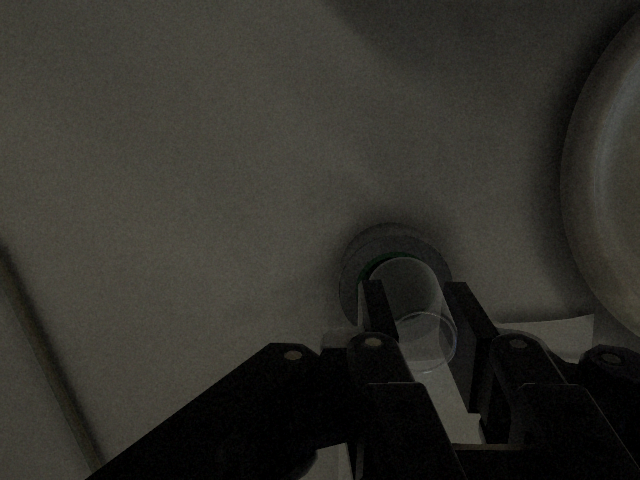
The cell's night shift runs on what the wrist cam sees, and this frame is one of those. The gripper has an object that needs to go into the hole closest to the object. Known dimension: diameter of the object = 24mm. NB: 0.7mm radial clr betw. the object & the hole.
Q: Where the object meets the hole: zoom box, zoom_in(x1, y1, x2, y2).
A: zoom_in(300, 200, 500, 400)
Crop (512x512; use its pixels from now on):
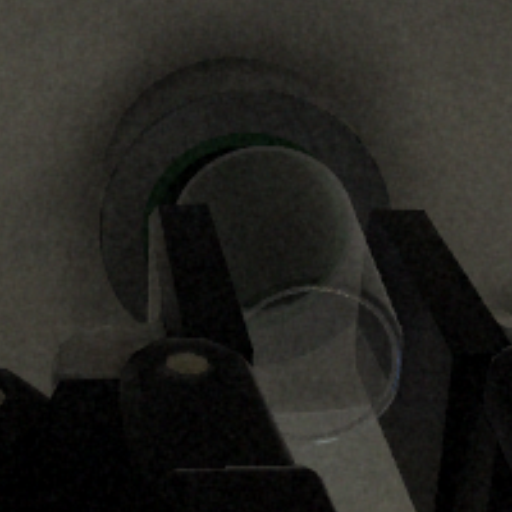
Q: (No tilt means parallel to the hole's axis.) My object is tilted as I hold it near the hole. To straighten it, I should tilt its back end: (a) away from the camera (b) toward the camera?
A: b
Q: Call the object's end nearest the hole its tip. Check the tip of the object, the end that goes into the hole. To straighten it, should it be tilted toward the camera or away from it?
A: Away from it
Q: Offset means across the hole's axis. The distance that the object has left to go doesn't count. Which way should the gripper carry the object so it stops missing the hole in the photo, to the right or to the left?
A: It should carry it to the left.
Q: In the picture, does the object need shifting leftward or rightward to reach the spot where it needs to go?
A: It needs shifting leftward.
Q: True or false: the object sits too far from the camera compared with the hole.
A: False
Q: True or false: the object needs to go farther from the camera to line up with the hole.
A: True
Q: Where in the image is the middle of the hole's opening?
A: [245, 232]
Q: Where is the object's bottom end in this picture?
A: [261, 231]
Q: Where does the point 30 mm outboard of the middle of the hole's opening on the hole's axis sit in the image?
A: [267, 309]
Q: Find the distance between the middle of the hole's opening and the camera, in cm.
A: 20.2 cm
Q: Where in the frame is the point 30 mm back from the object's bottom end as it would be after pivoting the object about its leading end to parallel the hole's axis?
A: [289, 315]
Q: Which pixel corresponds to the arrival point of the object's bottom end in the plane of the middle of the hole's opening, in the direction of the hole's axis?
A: [251, 199]
